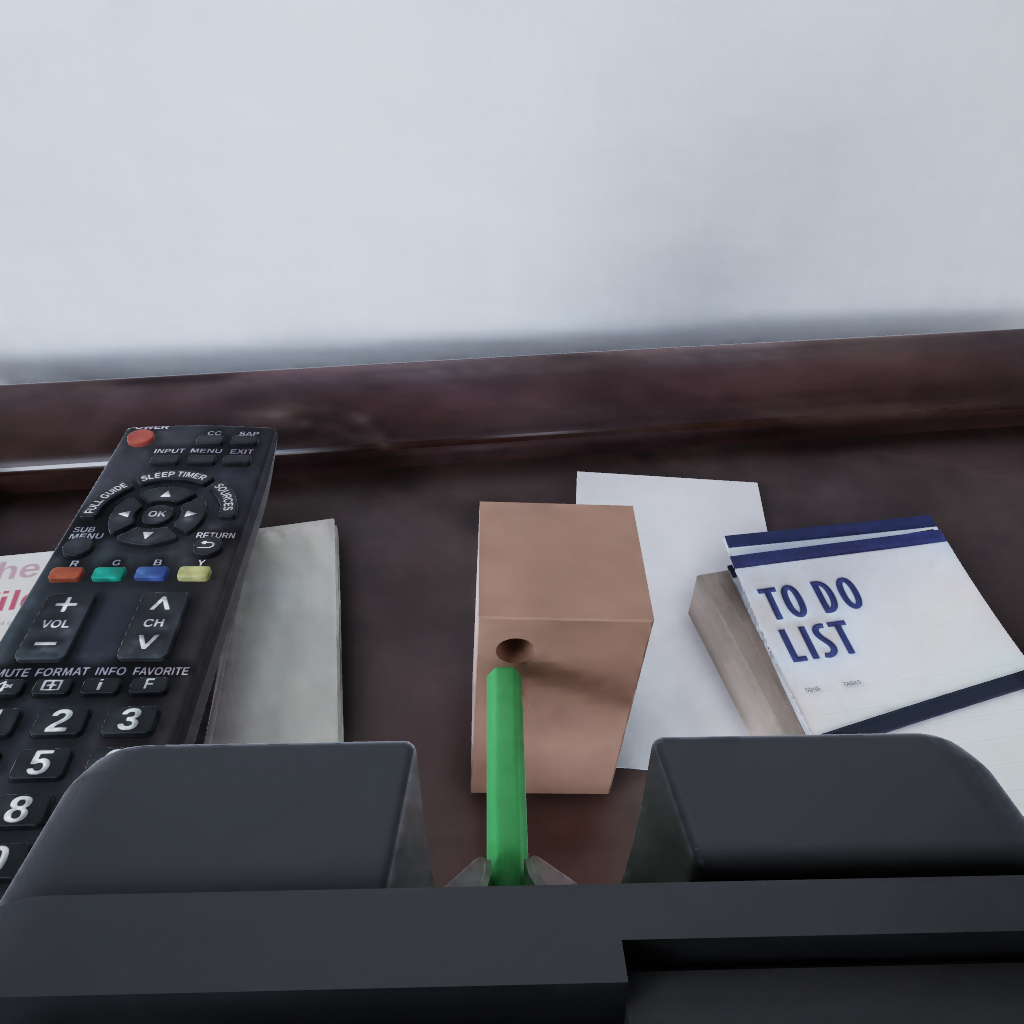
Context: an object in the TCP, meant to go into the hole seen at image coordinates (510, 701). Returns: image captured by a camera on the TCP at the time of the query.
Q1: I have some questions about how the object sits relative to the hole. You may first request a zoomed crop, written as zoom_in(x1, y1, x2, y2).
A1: zoom_in(360, 580, 640, 860)
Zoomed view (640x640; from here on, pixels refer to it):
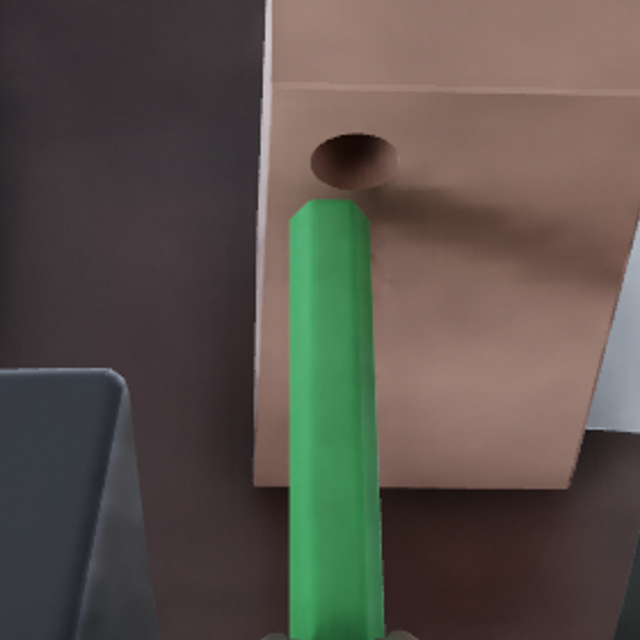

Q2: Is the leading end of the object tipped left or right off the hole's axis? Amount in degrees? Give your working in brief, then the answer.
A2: Leading end at (329, 217)
30 mm back along its center line: (335, 507)
If it were straight, that would be at (334, 503)
The difference has a component of 0.6 px right
At about 11.65 px/mm, that's 0.6 / 11.65 = 0.1 mm
Its back end leans asin(0.1 / 30) = 0° that way
Answer: 0 degrees

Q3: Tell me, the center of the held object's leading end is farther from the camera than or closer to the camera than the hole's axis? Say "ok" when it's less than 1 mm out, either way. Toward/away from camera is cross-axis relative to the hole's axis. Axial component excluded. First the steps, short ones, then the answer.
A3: Leading end at (329, 217), hole at (344, 276)
Gap along the axis ≈ 3.7 mm
Pushed straight in, it lands at (329, 187)
Its miss has a component of 89.5 px closer to the camera
Scale that way ≈ 5.96 px/mm
Offset = 89.5 / 5.96 = 15.0 mm
Answer: closer

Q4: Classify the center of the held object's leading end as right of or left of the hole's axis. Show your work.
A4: Leading end at (329, 217), hole at (344, 276)
Gap along the axis ≈ 3.7 mm
Pushed straight in, it lands at (329, 187)
Its miss has a component of 13.6 px left
Scale that way ≈ 9.89 px/mm
Offset = 13.6 / 9.89 = 1.4 mm
Answer: left
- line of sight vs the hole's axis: 55 degrees
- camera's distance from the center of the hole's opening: 20.6 cm
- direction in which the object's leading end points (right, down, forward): [-0.02, -0.69, 0.72]
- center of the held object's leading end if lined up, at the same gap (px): (345, 306)
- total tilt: 1 degree
